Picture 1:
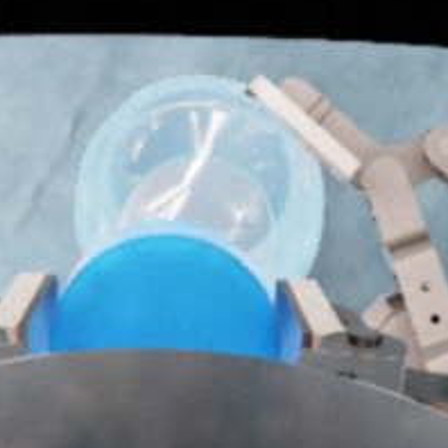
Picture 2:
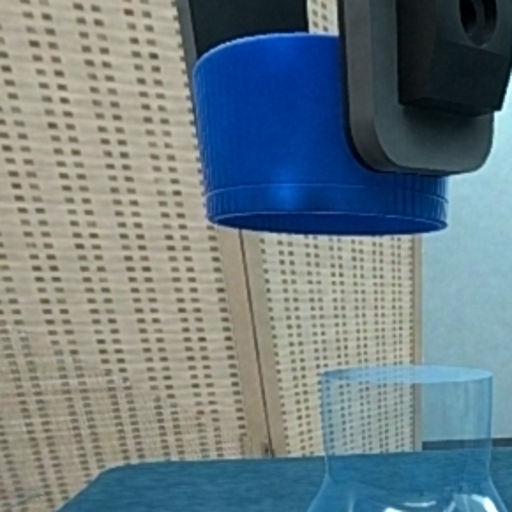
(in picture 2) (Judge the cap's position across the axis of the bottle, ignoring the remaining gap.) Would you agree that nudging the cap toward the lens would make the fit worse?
Yes
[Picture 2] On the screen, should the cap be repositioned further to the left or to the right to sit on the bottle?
It should be repositioned further to the right.
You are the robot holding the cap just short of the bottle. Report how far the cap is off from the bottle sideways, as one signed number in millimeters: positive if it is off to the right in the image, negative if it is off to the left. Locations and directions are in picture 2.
-13 mm
